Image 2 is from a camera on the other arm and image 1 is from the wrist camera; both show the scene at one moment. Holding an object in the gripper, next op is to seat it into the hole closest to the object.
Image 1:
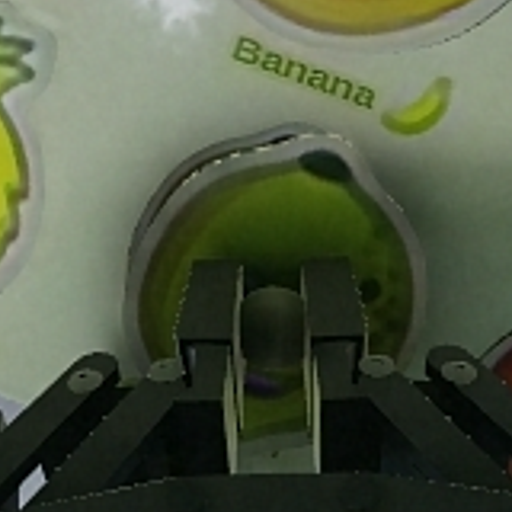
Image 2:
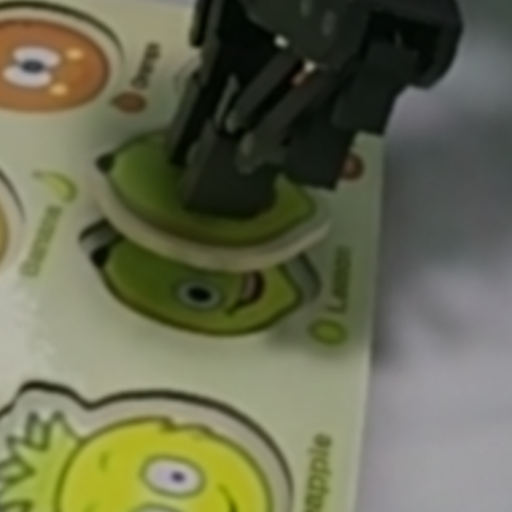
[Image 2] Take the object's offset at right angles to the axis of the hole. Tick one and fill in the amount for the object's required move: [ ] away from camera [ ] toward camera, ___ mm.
Toward camera, 2.6 mm
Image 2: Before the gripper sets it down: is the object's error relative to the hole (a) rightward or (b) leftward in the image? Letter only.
b
